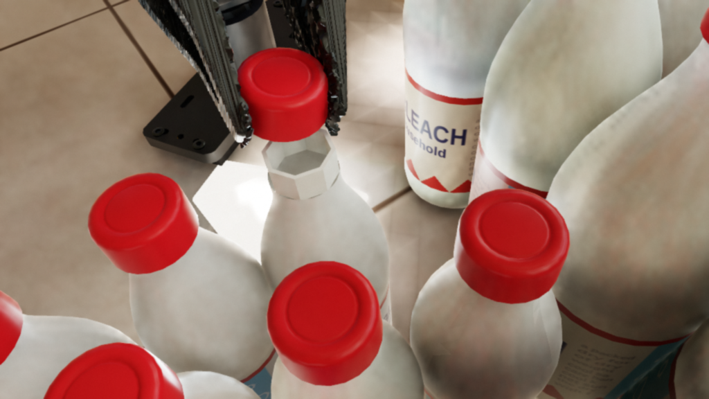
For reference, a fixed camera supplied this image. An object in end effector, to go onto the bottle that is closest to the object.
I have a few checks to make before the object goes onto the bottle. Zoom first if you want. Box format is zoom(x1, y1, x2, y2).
zoom(190, 70, 350, 230)
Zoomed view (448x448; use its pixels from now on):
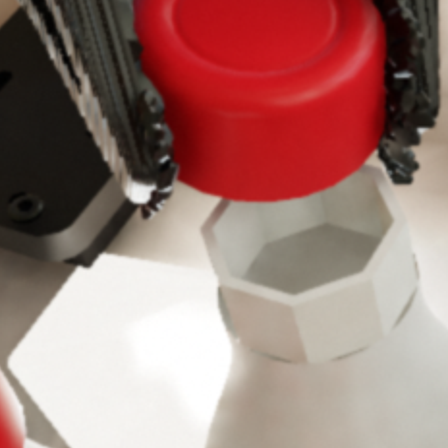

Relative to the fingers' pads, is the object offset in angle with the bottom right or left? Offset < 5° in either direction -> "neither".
neither

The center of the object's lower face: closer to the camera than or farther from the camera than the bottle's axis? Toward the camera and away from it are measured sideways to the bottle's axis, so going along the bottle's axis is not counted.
Farther

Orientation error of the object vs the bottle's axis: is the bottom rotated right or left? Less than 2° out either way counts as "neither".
Left

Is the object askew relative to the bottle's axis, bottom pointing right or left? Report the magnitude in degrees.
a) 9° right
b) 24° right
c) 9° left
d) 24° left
c

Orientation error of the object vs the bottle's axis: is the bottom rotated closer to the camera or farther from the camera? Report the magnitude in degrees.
Farther, 4°

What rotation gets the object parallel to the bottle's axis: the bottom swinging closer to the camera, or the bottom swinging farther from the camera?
Closer
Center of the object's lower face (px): [261, 109]
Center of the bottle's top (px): [302, 224]
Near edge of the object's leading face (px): [283, 201]
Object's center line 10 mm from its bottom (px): [258, 44]
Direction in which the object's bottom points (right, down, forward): [-0.08, 0.59, 0.81]
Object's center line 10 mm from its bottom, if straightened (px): [244, 42]
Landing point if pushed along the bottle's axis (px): [270, 144]
